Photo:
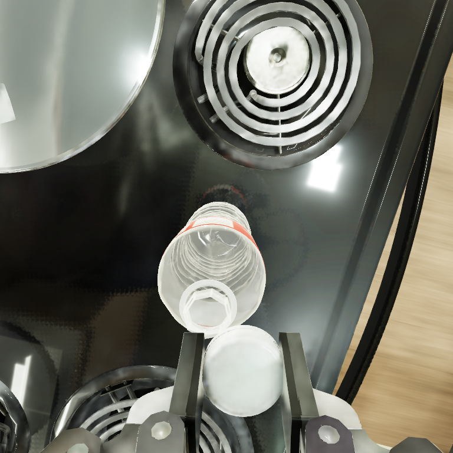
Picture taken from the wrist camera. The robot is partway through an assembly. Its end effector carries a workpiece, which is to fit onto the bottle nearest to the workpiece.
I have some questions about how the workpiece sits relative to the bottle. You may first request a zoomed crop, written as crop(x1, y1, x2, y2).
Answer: crop(170, 250, 360, 440)
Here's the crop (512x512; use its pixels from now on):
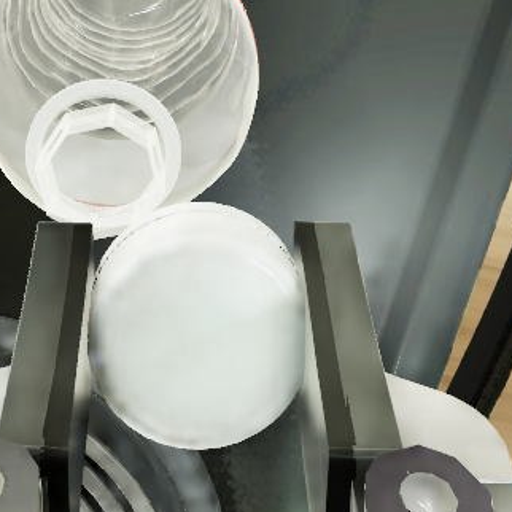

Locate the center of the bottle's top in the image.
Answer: (100, 180)

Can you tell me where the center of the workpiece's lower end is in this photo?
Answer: (196, 304)

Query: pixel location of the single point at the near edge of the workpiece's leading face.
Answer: (204, 198)

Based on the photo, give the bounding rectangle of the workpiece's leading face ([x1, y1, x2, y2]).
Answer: [90, 200, 302, 406]

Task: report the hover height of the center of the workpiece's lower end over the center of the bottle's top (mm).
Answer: 41.8 mm

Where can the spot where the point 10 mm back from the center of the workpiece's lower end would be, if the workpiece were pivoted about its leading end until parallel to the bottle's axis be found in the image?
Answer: (198, 349)

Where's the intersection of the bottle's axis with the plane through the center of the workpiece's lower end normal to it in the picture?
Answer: (77, 318)

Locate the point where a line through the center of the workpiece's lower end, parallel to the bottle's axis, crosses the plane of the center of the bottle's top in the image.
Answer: (191, 169)

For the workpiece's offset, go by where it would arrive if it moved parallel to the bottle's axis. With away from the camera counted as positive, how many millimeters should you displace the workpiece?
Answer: 3.3 mm

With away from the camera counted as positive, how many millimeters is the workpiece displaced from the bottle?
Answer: -3.3 mm

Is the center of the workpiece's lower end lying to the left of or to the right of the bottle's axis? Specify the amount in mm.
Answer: right, 15.7 mm

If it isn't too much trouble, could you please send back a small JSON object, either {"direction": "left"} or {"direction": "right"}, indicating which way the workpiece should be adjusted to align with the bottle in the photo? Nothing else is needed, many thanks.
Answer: {"direction": "left"}

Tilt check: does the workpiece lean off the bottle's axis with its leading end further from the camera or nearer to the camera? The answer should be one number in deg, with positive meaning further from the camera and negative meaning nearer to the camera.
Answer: 8

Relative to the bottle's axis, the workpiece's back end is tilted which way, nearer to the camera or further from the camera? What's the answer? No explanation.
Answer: nearer

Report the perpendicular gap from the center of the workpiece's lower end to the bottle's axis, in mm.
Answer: 16.0 mm
